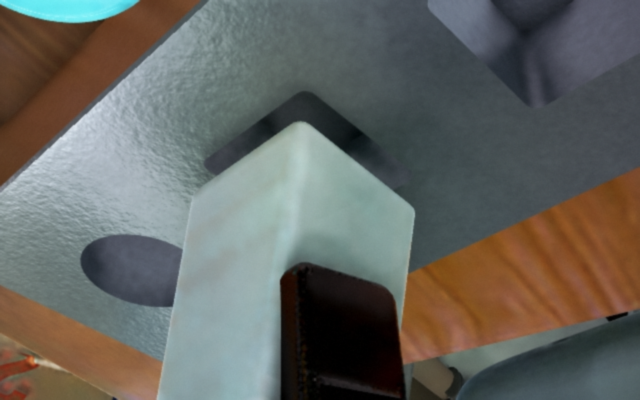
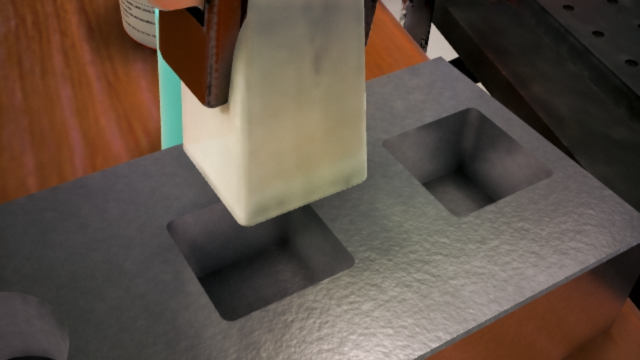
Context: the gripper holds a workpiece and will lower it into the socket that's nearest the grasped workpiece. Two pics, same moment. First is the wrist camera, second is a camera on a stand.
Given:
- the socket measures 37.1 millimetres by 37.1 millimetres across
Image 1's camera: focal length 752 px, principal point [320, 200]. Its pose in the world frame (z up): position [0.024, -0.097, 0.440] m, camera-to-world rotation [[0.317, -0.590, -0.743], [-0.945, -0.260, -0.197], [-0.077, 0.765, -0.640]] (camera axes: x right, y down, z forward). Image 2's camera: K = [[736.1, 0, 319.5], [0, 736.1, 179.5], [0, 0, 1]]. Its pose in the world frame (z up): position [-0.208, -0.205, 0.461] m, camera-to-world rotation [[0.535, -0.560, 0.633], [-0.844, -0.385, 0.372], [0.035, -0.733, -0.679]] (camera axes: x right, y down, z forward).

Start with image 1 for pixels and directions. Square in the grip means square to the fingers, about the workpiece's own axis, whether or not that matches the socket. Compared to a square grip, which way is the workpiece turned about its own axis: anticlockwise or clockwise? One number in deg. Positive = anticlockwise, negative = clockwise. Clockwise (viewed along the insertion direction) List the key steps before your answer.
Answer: Across its leading end, its midline runs from [241, 155] to [359, 241]
Square in the fingers, that would run from [235, 160] to [365, 237]
So it's rolled about 7° clockwise
Final answer: -7

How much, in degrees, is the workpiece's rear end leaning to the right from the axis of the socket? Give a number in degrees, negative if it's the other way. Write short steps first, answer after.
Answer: Leading end at [303, 200]
30 mm back along its center line: [285, 320]
If it were straight, that would be at [288, 323]
The difference has a component of 3.7 px to the left
At about 5.36 px/mm, that's 3.7 / 5.36 = 0.7 mm
Its rear end leans asin(0.7 / 30) = 1° that way, so its leading end points to the right
Final answer: -1

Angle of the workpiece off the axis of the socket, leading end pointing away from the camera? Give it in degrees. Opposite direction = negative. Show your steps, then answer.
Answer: If it were straight, the workpiece would be seen about 50° from end-on
It's seen about 49° from end-on
Its rear end leans 50 - 49 = 1° nearer to the camera, so its leading end points further from the camera
Final answer: 1

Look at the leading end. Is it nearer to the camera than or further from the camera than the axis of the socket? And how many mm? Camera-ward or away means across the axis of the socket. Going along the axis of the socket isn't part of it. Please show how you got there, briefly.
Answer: Image 1: leading end at [303, 200], socket at [307, 170]
Image 2: leading end at [273, 164], socket at [259, 243]
Let g be the gap along the axis, d the offset away from image 1's camera, and s the offset to the right in image 1
s ≈ -0.1 mm
In image 1 it looks 6.6 mm out along the axis: 0.74 g + 0.67 d = 6.6
In image 2 it looks 19.5 mm out along the axis: 0.67 g - 0.68 d - 0.3 s = 19.5
Solving: g = 18.4 mm, d = -10.5 mm
Final answer: 10.5 mm nearer
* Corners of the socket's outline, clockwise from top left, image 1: [198, 164], [305, 86], [417, 176], [309, 236]
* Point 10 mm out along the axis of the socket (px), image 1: [303, 202]
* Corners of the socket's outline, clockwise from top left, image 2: [163, 223], [286, 176], [359, 264], [225, 324]
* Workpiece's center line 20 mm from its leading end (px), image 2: [271, 98]
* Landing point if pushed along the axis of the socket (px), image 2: [273, 215]
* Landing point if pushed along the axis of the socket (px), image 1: [310, 139]

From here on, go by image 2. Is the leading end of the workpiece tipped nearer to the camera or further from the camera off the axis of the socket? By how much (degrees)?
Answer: 2 degrees nearer
